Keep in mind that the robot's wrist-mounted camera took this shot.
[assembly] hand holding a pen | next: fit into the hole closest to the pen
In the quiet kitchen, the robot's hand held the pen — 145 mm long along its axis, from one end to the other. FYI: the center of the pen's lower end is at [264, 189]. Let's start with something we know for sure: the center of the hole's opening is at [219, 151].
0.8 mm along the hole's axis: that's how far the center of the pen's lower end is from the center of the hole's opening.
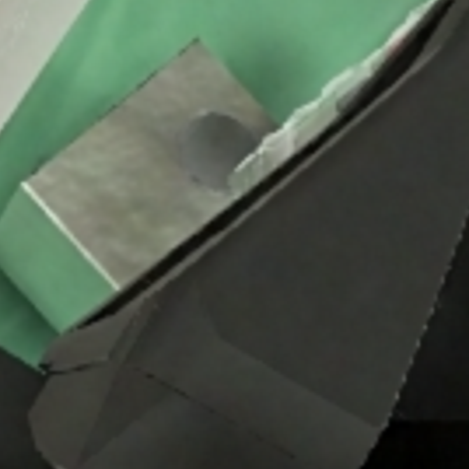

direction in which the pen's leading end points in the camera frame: [-0.22, 0.37, 0.90]
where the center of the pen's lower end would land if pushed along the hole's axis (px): [263, 190]

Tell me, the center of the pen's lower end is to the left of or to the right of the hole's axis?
right

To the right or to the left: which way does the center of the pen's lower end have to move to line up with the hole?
left

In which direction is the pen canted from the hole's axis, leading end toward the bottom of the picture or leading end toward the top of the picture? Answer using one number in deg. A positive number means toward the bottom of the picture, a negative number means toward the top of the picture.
-4.4

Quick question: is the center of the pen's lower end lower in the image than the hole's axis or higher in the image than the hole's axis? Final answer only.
lower
